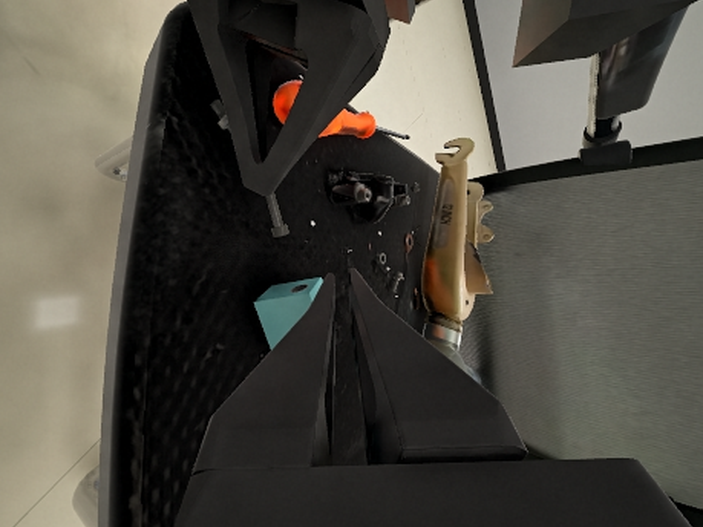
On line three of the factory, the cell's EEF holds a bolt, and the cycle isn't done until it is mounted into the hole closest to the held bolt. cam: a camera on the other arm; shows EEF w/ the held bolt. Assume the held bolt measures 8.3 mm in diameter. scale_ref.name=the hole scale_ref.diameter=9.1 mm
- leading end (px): (281, 235)
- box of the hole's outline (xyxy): [291, 284, 307, 292]
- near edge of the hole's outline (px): (300, 290)
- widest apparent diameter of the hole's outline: 17 px
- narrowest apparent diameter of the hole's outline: 5 px
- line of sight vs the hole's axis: 71°
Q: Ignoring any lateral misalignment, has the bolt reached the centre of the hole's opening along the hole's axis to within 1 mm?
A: no
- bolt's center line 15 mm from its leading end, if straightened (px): (272, 208)
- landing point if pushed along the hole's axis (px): (298, 288)
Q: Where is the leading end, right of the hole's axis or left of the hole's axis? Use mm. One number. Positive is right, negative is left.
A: -0.4
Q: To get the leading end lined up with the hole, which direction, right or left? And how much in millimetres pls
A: 0.4 mm right
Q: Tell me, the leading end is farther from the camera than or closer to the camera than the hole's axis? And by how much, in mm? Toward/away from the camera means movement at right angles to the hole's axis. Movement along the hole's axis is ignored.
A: Can't tell exactly from this view: somewhere between 9.0 mm closer and 3.0 mm farther. A closer look or another angle would help.
